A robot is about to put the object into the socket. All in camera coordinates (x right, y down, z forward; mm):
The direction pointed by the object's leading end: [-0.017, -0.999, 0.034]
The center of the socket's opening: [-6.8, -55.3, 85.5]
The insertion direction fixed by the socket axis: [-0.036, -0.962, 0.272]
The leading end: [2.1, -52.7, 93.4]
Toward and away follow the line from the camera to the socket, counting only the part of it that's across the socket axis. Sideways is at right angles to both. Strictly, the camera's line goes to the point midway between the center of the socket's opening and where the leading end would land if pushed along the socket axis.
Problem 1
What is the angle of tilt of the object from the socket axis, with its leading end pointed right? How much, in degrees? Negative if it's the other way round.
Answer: 1
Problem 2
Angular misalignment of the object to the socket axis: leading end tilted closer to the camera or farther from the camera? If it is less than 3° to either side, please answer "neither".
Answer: closer
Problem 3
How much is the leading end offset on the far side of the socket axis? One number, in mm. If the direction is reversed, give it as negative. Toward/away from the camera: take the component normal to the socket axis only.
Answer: 8
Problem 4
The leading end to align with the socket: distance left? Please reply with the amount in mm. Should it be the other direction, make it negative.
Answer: 9
